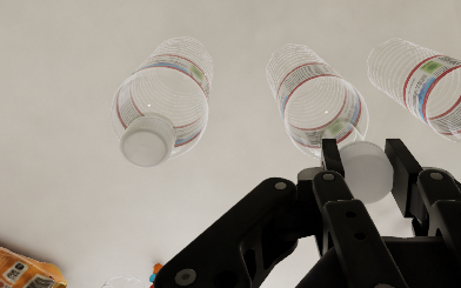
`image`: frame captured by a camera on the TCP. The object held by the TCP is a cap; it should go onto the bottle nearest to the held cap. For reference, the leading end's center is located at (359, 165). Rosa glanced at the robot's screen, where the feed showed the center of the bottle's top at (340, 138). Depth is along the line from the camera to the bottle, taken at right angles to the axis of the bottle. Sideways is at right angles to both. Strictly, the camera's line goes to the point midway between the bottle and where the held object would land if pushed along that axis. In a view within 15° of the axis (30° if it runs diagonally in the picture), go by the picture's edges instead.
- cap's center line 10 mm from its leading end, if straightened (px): (367, 176)

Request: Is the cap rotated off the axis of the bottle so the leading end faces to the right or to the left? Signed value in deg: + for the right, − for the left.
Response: 6.7

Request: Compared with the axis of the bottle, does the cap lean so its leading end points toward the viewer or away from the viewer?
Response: away

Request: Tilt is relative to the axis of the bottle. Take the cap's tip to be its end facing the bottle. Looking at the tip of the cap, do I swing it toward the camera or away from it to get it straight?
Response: Toward
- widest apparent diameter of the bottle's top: 44 px
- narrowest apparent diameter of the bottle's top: 37 px
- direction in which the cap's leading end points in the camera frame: [0.04, -0.33, 0.94]
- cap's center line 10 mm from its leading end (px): (363, 175)
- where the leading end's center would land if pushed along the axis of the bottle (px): (329, 122)

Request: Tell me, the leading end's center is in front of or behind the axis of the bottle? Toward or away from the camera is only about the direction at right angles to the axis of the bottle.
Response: in front

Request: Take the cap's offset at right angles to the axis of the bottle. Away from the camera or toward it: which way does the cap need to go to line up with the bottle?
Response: away

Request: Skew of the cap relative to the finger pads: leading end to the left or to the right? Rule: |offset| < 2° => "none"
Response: none
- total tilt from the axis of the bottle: 12.5°
